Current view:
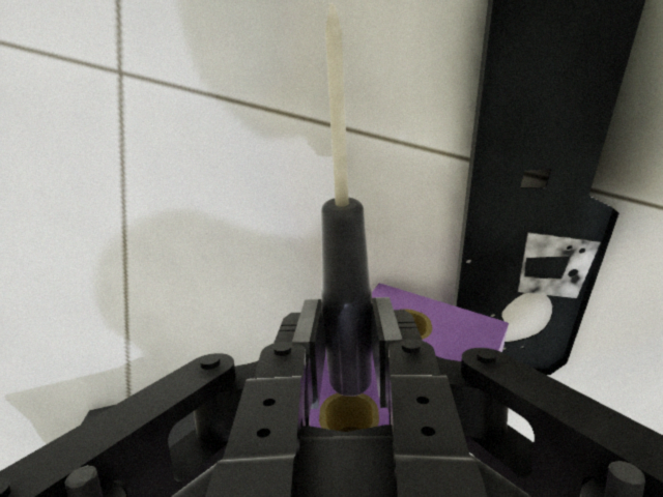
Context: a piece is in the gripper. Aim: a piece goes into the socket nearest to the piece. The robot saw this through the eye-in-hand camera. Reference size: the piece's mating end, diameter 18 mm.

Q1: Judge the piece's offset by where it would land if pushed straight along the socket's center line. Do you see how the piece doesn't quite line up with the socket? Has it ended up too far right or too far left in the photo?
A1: It's ended up too far right.

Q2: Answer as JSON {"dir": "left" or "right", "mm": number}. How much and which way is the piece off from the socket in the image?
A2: {"dir": "right", "mm": 1.3}

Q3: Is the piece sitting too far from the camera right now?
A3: Yes
